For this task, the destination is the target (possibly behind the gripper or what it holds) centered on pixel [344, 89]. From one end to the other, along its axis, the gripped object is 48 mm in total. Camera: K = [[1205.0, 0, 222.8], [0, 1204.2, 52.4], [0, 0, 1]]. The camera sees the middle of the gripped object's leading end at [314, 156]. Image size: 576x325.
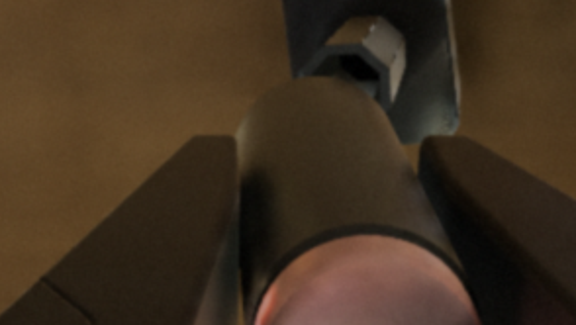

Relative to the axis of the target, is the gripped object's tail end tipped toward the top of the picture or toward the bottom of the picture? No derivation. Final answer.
down
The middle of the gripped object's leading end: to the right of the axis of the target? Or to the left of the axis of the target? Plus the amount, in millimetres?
right, 0.4 mm
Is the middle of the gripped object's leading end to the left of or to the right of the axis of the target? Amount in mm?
right, 0.4 mm
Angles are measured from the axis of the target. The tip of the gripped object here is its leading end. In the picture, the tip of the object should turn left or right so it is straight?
right
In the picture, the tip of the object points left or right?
left
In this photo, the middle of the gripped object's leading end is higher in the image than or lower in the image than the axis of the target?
lower
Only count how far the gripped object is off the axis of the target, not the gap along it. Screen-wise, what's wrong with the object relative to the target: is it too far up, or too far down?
It's too far down on the screen.
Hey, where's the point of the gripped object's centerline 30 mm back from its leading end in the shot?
[344, 267]
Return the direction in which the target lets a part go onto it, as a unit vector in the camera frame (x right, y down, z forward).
[0.19, -0.12, 0.97]
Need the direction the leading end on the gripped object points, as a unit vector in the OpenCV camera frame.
[-0.01, -0.21, 0.98]
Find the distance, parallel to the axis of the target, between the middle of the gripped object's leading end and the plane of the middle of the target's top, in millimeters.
Can't tell exactly from nearly end-on: roughly 31 to 48 mm. A side view would help.
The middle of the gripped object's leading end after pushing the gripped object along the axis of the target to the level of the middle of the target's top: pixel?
[347, 100]
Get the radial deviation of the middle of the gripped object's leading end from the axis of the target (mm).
1.6 mm
